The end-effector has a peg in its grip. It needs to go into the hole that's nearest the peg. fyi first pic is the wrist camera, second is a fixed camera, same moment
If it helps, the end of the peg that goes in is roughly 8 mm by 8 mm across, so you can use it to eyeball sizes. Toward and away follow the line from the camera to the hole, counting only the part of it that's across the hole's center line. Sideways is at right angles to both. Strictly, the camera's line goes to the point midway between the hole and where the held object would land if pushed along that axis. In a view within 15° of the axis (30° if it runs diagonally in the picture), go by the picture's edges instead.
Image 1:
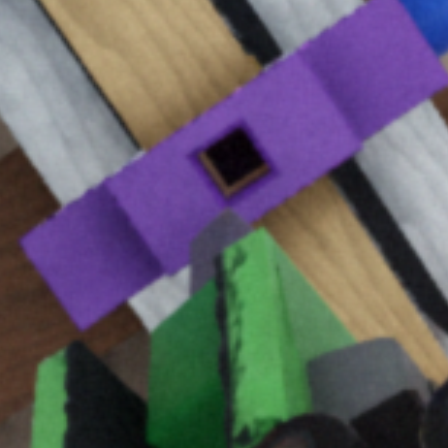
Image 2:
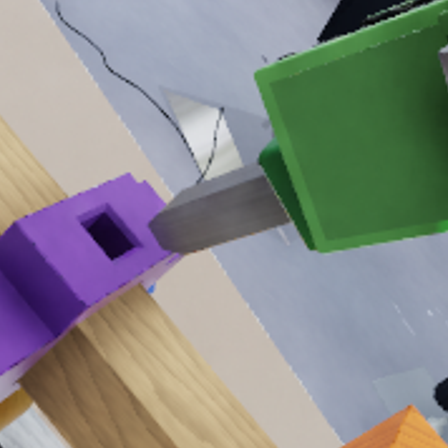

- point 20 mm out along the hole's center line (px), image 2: [182, 160]

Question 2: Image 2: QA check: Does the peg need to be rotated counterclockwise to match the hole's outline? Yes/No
No

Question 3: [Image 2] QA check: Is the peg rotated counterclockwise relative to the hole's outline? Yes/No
Yes
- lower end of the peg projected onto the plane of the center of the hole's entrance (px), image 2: [119, 270]
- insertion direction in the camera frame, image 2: [-0.64, 0.55, 0.54]
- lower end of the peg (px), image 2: [161, 229]

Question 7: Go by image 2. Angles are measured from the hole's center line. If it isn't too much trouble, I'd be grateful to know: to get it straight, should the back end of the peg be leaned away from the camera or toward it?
Away
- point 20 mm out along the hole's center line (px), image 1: [232, 174]

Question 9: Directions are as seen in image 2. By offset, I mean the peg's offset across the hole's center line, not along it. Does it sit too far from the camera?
No.
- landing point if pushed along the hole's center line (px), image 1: [228, 218]
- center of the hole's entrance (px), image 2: [110, 232]

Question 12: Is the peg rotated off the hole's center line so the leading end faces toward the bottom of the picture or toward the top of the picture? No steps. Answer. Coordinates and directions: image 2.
up

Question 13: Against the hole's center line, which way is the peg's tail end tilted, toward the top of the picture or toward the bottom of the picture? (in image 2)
down
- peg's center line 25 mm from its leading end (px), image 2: [284, 187]
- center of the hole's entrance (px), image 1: [233, 164]
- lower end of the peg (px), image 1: [227, 226]
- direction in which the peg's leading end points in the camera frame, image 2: [-0.73, 0.19, 0.66]

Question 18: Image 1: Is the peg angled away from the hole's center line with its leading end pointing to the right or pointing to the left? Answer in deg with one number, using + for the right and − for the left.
-2
